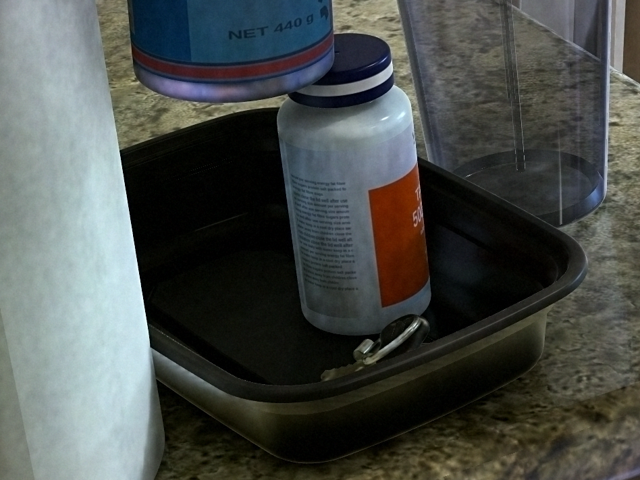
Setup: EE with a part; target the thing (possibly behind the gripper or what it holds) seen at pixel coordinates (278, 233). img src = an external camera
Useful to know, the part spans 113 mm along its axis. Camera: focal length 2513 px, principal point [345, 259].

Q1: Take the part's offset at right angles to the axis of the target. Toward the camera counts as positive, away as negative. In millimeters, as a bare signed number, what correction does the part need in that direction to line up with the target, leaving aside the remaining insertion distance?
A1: -4.3
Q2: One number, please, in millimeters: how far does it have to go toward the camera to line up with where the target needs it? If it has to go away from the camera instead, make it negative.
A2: -4.3 mm
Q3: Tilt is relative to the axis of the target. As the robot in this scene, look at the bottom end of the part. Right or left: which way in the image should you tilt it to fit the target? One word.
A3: right
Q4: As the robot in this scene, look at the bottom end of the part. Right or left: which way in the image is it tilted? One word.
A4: left
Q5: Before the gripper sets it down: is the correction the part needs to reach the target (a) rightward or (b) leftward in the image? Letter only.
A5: a
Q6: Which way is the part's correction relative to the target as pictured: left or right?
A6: Right
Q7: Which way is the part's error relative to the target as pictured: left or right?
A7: Left
